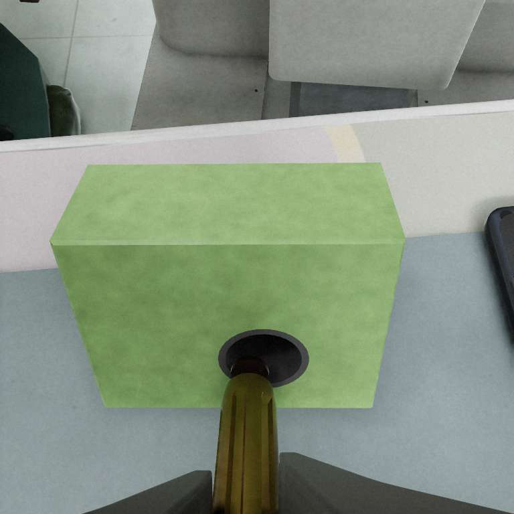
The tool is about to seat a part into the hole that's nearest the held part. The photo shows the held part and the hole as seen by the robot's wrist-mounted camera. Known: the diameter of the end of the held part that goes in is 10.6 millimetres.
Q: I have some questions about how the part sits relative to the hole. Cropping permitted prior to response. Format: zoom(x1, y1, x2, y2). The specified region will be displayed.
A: zoom(140, 224, 430, 514)
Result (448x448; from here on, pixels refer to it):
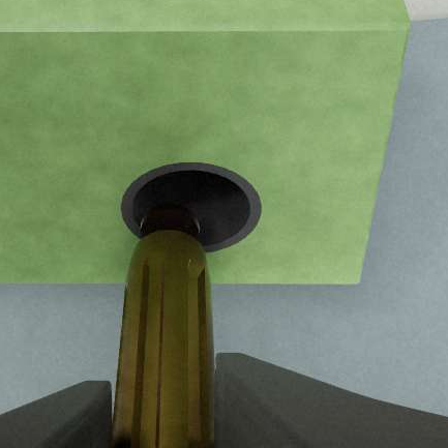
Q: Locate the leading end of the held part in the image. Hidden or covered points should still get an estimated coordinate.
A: (169, 226)
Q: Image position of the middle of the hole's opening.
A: (191, 210)
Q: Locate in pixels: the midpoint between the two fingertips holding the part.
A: (163, 436)
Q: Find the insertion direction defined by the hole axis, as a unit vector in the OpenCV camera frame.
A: [0.01, -0.63, 0.77]
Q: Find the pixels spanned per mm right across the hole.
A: 7.4
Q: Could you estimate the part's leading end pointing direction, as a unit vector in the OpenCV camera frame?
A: [0.00, -0.43, 0.91]
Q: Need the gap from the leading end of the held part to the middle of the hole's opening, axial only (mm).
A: 1
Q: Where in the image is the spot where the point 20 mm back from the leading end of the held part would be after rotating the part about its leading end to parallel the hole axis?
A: (165, 362)
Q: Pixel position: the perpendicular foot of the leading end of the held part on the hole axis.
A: (191, 218)
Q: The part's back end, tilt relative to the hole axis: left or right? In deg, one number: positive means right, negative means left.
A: 0
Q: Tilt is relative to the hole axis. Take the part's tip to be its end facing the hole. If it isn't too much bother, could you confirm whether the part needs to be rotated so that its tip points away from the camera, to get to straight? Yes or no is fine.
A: No
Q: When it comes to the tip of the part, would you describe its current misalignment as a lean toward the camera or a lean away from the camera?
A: Away
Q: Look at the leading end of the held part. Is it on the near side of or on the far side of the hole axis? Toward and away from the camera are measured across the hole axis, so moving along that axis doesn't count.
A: far side
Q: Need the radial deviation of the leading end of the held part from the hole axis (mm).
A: 3
